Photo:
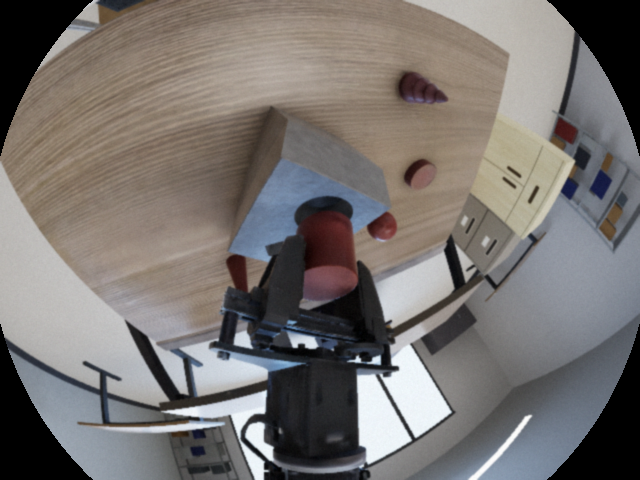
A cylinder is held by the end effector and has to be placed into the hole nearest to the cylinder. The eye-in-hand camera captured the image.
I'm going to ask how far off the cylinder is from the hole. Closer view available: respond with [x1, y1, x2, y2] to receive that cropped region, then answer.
[240, 160, 420, 340]
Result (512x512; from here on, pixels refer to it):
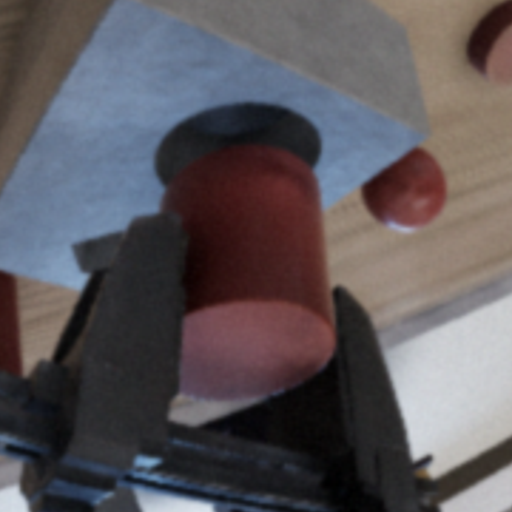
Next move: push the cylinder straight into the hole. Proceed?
Not yet. Swing the cylinder's tail end 11° away from the camera, pivoting on its leading end. Move the cylinder 7.0 mm towards the camera. Then guide it straight in.
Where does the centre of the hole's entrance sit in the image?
(236, 160)
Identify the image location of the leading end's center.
(238, 206)
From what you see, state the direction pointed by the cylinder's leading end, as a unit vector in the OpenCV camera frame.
[-0.01, -0.75, 0.66]
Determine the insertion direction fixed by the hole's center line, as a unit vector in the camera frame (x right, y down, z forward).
[0.00, -0.87, 0.49]
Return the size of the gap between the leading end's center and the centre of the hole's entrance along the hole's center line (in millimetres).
8.3 mm
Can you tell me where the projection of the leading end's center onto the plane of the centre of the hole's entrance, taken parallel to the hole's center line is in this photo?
(238, 177)
